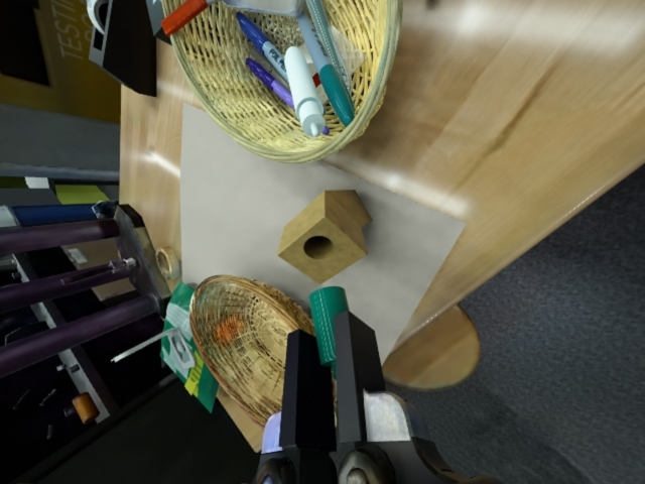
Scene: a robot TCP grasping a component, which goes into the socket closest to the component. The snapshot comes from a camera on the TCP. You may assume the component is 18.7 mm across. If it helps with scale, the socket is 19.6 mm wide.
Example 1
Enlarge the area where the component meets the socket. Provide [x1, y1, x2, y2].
[240, 190, 400, 350]
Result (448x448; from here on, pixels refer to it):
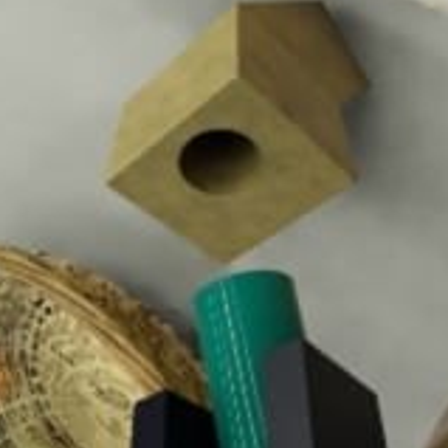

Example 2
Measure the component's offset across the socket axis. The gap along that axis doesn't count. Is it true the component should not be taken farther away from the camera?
Yes

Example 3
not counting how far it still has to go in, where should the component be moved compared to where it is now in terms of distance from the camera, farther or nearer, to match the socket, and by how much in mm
nearer, 1.3 mm

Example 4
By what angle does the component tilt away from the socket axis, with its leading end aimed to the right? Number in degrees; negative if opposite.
-10

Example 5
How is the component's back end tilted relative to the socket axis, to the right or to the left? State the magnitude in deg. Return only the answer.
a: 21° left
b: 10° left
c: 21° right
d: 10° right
d

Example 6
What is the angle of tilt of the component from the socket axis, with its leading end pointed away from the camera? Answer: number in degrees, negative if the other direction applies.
-13

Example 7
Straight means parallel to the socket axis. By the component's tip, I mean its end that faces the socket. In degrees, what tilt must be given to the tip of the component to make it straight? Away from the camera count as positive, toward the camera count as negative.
+13°

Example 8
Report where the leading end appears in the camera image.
[244, 294]

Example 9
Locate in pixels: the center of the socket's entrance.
[221, 163]

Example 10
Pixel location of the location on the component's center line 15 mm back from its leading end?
[261, 378]

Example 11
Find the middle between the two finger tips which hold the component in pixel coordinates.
[252, 394]

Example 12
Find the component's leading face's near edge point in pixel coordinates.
[247, 270]

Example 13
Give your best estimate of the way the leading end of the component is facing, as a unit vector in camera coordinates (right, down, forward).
[-0.17, -0.77, 0.61]

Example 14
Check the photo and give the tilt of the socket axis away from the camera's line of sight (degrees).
40°

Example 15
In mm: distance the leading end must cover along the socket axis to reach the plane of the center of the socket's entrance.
35.5 mm

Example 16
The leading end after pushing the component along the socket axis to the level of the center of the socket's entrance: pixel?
[242, 168]

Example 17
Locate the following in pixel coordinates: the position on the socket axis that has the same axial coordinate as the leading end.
[217, 289]
